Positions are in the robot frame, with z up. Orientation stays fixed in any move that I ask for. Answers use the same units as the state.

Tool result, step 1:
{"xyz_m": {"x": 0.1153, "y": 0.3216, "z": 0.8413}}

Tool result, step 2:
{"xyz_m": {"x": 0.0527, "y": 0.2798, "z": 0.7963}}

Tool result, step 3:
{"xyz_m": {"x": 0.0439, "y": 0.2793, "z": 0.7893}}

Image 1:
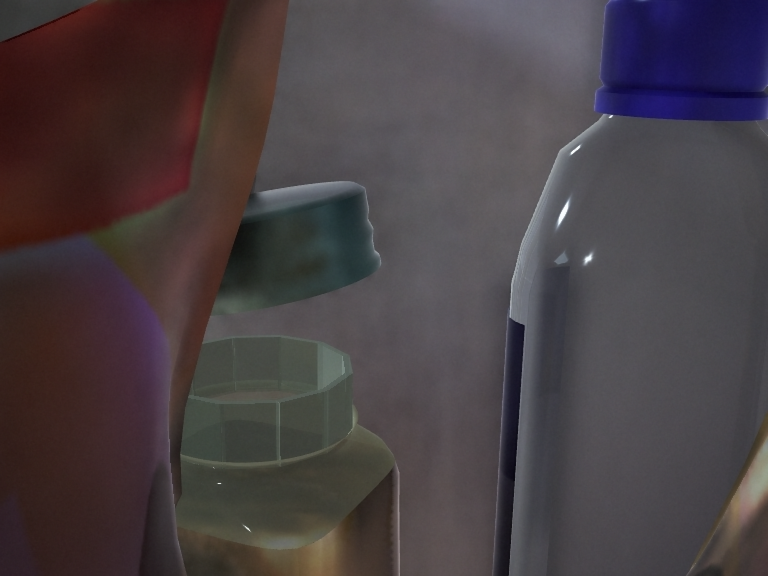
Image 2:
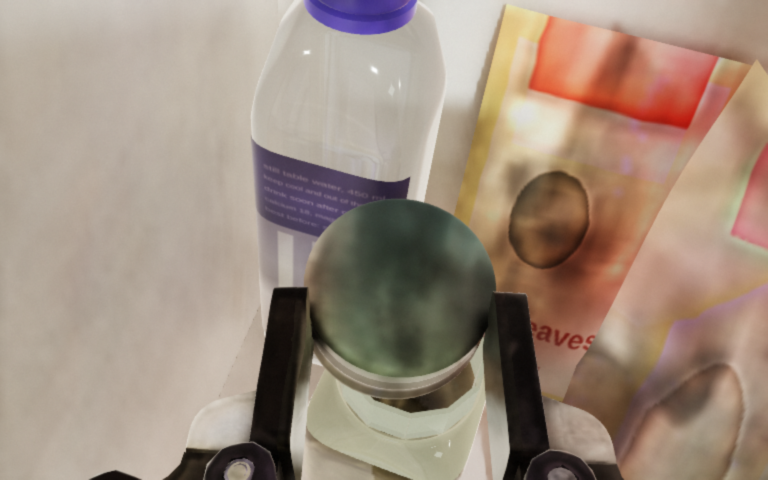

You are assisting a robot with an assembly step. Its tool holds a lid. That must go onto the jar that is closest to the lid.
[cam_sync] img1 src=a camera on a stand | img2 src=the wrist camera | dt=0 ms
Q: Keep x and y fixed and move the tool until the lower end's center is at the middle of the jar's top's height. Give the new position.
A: {"x": 0.0439, "y": 0.2793, "z": 0.7744}
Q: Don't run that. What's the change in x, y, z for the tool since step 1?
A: {"x": -0.0714, "y": -0.0423, "z": -0.0520}
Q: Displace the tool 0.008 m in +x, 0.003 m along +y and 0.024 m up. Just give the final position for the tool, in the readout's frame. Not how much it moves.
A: {"x": 0.0519, "y": 0.2823, "z": 0.8133}
